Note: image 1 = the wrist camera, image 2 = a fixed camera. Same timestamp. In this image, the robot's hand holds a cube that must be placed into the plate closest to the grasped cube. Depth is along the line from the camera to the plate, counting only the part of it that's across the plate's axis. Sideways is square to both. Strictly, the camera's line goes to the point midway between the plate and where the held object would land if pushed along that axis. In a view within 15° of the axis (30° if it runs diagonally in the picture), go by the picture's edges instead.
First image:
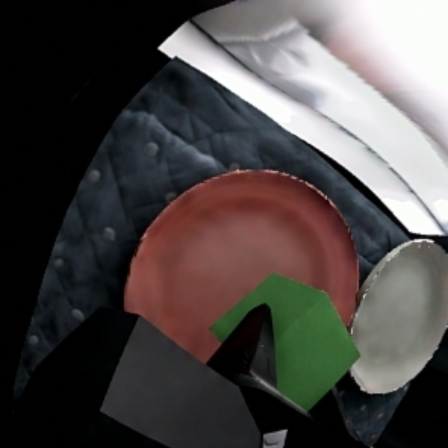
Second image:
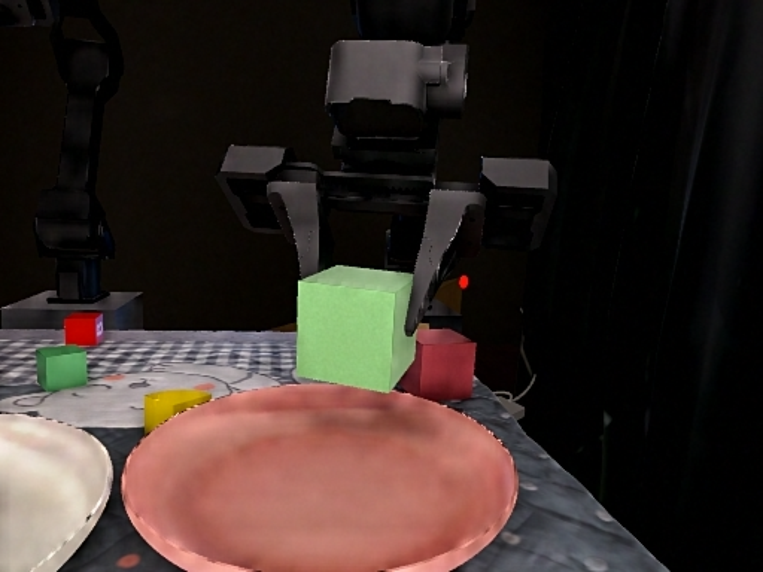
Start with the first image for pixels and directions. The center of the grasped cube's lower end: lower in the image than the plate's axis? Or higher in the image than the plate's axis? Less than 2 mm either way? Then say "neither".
lower
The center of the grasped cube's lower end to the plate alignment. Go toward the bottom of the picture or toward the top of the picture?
up
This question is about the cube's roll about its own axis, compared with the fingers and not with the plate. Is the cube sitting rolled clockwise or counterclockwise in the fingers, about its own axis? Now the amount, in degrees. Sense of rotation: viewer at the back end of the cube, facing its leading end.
clockwise, 9°
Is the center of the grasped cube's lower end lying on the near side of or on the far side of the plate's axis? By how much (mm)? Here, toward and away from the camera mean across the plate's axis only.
near side, 13 mm
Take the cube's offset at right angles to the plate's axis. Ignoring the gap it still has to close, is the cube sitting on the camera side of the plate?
Yes
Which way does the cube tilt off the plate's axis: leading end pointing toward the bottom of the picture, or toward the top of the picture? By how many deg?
down, 4°
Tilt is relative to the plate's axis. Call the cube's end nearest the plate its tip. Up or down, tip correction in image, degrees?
Up 4°
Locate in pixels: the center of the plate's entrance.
(259, 304)
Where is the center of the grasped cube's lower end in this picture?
(263, 328)
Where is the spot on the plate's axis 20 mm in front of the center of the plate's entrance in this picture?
(271, 314)
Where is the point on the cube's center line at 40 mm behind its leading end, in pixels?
(300, 355)
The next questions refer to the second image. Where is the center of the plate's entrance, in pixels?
(328, 446)
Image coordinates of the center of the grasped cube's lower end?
(358, 367)
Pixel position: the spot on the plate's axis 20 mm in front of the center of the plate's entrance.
(329, 411)
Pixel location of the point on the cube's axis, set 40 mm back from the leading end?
(362, 295)
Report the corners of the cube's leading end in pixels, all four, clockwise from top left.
(295, 376), (334, 346), (414, 359), (389, 393)
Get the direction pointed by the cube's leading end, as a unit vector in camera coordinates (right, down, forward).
[-0.05, 0.97, 0.22]
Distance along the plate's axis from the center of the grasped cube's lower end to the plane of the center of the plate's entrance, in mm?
42 mm
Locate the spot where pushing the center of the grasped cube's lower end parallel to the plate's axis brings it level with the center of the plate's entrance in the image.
(355, 441)
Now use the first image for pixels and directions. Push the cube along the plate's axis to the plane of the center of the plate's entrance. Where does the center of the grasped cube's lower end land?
(239, 304)
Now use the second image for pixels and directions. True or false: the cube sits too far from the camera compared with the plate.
True
